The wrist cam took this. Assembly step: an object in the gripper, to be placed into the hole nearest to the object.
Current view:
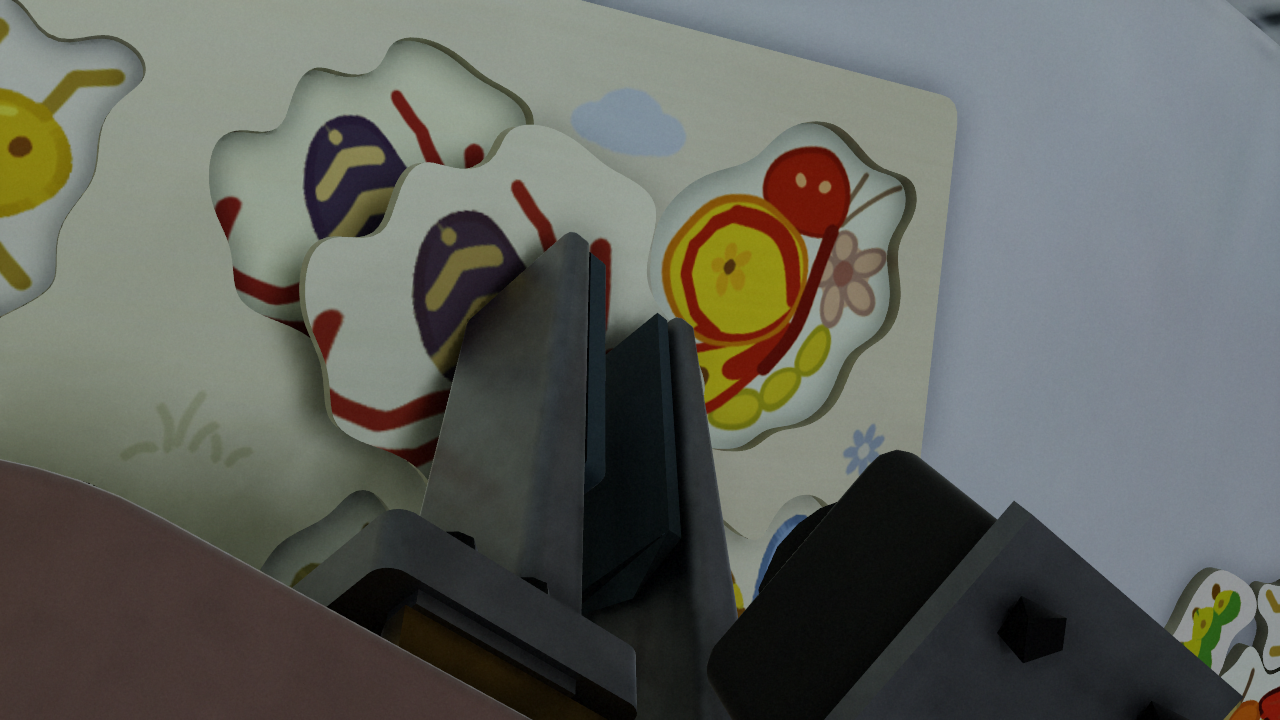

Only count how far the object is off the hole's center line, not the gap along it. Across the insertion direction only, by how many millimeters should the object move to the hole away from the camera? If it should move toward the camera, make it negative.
-8 mm
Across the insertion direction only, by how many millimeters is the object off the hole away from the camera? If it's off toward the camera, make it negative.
+8 mm
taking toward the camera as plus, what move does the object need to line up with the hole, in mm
+8 mm
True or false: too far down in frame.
True
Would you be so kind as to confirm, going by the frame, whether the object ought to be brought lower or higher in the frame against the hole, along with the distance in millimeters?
Higher, 16 mm
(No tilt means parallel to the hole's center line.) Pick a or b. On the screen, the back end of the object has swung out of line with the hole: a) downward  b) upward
a
